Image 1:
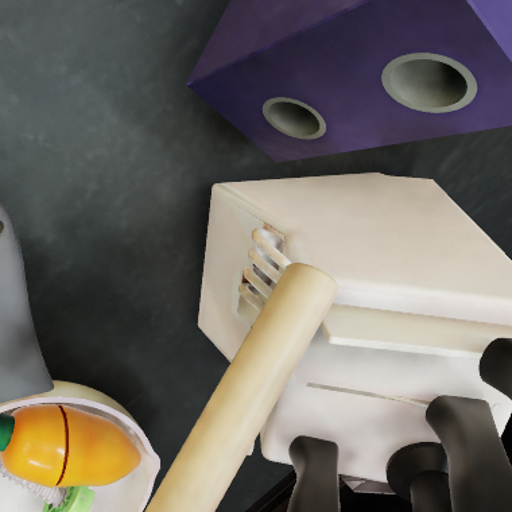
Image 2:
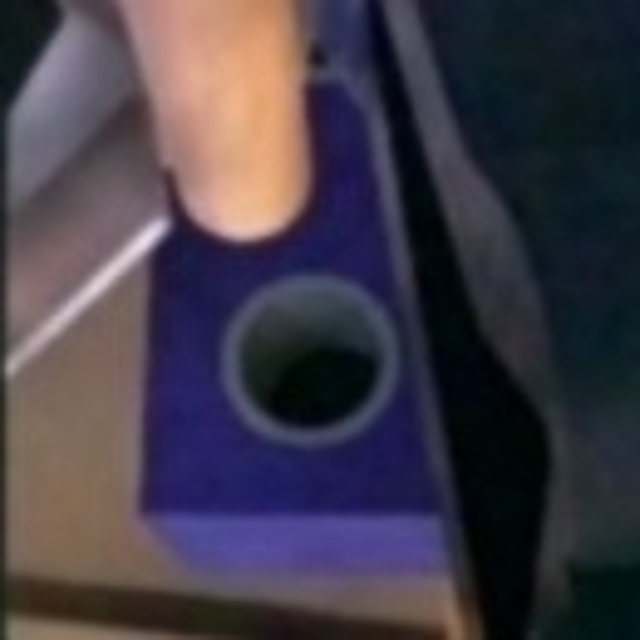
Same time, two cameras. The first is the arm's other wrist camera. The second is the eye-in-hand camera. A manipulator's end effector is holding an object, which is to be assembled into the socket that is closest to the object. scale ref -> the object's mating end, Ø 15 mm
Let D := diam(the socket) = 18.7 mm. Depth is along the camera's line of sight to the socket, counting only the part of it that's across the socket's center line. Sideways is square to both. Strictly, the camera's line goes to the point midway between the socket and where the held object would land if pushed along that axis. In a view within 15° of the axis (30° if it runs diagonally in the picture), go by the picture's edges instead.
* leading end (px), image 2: [245, 178]
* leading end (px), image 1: [314, 275]
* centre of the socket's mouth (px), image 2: [310, 358]
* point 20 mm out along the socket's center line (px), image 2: [292, 321]
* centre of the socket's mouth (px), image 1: [427, 84]
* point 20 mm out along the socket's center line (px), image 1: [394, 150]

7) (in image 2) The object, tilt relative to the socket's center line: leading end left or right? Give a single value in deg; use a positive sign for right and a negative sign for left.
-3

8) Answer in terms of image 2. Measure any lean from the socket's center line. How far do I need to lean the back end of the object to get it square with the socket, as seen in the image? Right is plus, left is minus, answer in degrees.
-3°
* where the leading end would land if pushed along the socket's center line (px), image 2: [302, 307]
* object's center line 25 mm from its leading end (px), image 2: [227, 105]

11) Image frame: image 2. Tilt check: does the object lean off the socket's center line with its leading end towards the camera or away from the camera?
away

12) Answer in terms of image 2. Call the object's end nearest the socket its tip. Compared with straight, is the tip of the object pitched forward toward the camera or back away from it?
The tip is pitched back away from the camera.
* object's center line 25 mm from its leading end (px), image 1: [269, 355]
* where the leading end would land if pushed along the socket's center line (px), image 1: [405, 93]

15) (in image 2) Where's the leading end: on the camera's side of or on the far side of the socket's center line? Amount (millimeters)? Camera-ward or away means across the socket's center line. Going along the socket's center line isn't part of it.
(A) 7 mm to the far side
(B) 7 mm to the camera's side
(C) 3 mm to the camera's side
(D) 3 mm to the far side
A

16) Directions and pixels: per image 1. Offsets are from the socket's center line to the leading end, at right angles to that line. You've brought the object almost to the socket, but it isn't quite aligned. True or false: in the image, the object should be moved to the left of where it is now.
False

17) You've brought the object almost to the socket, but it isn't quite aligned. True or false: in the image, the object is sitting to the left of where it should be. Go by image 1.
True
